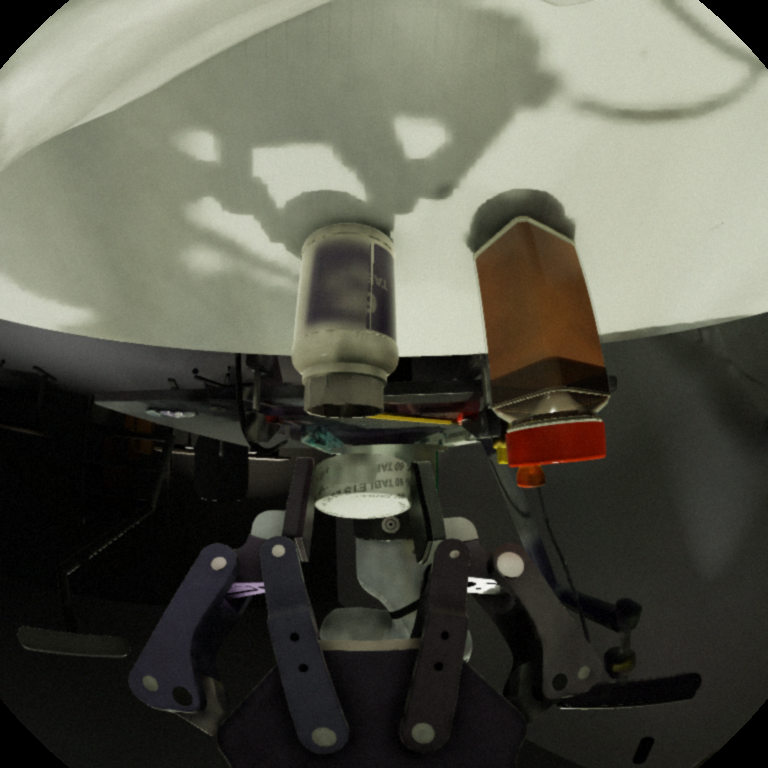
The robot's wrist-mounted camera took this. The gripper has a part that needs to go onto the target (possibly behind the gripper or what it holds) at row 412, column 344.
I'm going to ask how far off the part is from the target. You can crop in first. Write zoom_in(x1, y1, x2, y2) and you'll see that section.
zoom_in(290, 300, 510, 520)
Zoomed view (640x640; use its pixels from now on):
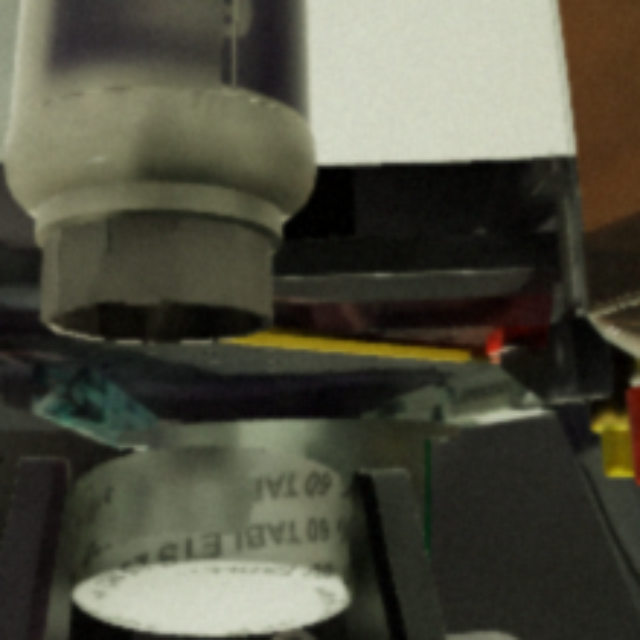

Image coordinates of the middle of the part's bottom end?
(212, 502)

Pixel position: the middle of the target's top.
(157, 326)

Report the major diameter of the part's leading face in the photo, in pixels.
279

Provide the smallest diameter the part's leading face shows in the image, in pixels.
101

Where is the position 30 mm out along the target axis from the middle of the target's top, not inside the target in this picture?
(157, 535)

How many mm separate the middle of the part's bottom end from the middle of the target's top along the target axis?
25.3 mm

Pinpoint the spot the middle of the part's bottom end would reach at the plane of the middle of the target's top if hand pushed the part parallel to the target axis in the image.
(211, 327)

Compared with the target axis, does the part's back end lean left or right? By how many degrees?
1° left

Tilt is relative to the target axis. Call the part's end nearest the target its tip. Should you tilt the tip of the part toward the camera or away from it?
toward

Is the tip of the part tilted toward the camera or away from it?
away

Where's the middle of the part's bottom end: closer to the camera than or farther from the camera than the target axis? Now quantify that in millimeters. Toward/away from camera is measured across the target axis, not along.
Hard to tell from this view: somewhere between 6.0 mm closer and 5.0 mm farther. I'd look again from closer, or from another side.
